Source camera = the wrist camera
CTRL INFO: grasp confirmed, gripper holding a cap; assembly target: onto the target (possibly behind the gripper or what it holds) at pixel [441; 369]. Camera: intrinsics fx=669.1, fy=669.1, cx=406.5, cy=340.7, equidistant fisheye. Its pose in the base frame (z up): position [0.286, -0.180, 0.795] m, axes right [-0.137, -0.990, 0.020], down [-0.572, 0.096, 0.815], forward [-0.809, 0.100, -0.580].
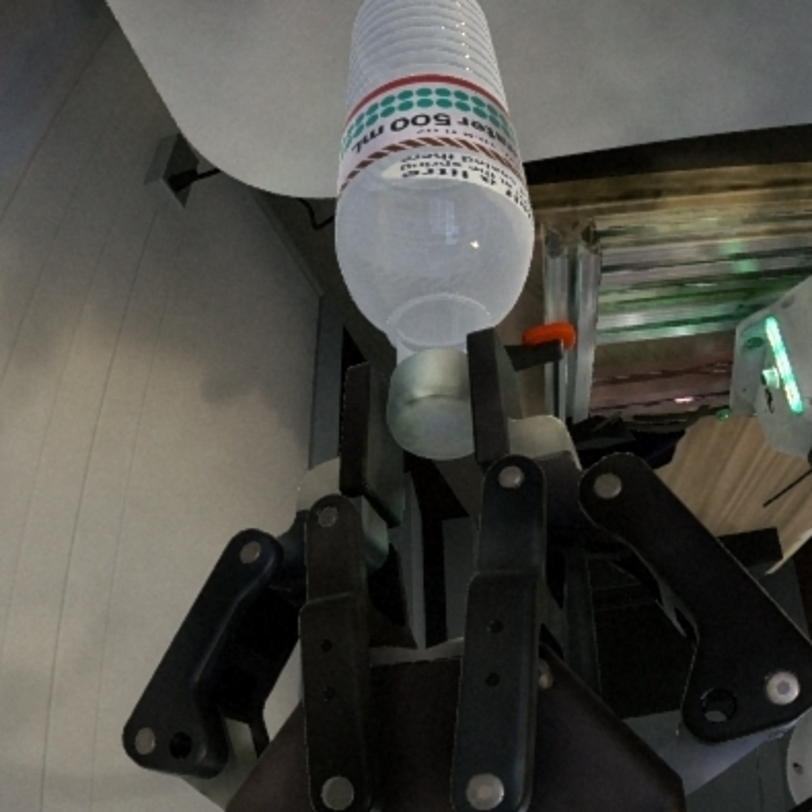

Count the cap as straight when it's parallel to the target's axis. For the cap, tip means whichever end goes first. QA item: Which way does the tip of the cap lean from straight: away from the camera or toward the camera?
The tip leans 13° away from the camera.
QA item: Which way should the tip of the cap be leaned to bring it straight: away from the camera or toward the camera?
The tip should be leaned 13° toward the camera.
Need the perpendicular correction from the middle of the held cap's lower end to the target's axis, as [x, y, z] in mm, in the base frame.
[-5.7, 0.4, 0.0]
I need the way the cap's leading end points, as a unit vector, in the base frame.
[-0.23, -0.05, -0.97]
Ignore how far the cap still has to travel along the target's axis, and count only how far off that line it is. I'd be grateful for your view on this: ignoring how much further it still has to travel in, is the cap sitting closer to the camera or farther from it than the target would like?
closer
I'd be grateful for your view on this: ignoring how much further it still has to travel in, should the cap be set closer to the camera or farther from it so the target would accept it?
farther
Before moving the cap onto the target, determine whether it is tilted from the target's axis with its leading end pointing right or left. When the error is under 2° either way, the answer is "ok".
Right
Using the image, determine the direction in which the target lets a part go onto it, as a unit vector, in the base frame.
[0.00, 0.00, -1.00]
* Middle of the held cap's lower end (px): (442, 387)
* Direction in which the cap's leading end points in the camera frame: [0.06, -0.67, 0.74]
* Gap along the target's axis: 9 mm
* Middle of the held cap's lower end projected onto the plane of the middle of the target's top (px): (440, 357)
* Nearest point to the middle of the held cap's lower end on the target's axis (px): (443, 398)
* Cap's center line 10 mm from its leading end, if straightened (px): (444, 421)
